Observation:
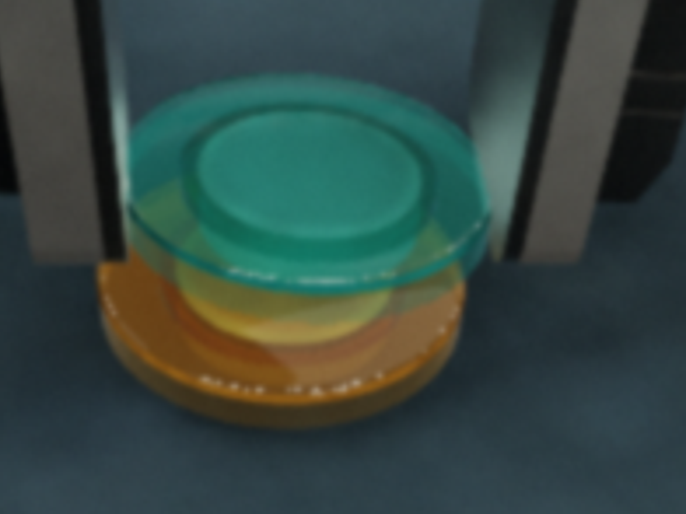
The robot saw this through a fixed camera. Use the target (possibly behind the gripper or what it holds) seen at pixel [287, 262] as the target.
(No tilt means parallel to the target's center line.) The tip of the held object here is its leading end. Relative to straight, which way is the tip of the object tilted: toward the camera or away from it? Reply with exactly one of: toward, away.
toward
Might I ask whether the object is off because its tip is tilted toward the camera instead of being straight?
Yes
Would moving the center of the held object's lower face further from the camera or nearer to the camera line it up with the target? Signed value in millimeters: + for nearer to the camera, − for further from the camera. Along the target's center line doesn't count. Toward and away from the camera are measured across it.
2
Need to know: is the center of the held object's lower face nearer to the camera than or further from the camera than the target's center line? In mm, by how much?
2 mm further
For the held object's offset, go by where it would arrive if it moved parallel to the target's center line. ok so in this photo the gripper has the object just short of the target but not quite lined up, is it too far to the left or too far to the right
too far to the right
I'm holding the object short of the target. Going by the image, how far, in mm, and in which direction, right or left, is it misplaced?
2 mm, right
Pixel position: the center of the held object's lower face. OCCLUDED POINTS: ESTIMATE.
(310,222)
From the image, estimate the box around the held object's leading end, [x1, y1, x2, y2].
[121, 123, 487, 337]
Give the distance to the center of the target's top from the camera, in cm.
14.7 cm
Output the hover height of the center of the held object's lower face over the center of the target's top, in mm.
3
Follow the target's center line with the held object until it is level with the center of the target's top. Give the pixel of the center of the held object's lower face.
(309,247)
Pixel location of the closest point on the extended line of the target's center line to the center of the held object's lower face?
(287,237)
